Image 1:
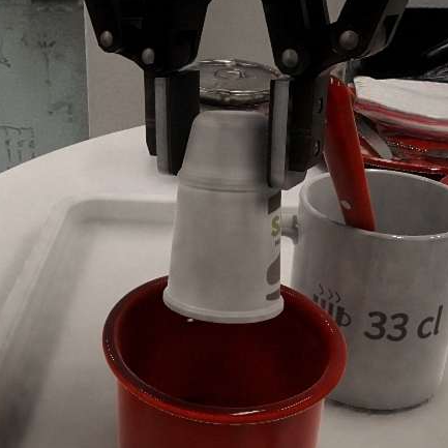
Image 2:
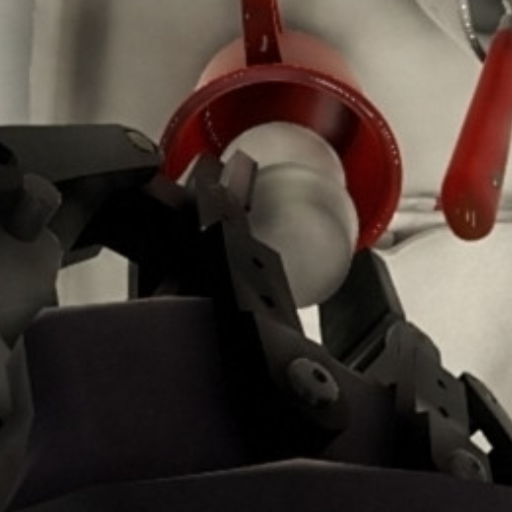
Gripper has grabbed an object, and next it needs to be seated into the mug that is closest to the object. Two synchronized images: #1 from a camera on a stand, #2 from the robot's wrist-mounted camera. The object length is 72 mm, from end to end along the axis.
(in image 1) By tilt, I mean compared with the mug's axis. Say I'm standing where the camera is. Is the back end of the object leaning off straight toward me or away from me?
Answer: Away
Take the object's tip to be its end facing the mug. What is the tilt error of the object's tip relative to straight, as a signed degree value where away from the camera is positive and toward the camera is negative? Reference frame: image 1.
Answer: -14°
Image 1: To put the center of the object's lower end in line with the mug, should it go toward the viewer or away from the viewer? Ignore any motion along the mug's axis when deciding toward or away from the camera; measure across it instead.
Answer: Toward
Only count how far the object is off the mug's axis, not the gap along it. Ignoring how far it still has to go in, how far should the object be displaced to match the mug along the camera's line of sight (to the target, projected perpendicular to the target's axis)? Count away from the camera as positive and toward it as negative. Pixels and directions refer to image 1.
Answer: -5.4 mm
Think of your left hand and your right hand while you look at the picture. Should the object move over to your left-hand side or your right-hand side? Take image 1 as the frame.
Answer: It should move over to the right-hand side.
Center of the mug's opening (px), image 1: (222, 332)
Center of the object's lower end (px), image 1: (222, 302)
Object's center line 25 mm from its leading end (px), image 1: (226, 238)
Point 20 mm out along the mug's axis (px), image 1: (225, 288)
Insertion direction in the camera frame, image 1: [0.02, 0.90, 0.43]
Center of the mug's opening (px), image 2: (278, 187)
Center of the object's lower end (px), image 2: (279, 187)
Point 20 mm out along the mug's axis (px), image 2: (277, 215)
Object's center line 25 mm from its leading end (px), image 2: (283, 207)
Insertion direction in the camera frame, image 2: [-0.05, -0.40, 0.91]
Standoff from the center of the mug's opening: 10.3 mm
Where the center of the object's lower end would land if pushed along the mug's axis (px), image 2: (279, 174)
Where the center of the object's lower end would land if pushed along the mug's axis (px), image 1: (221, 324)
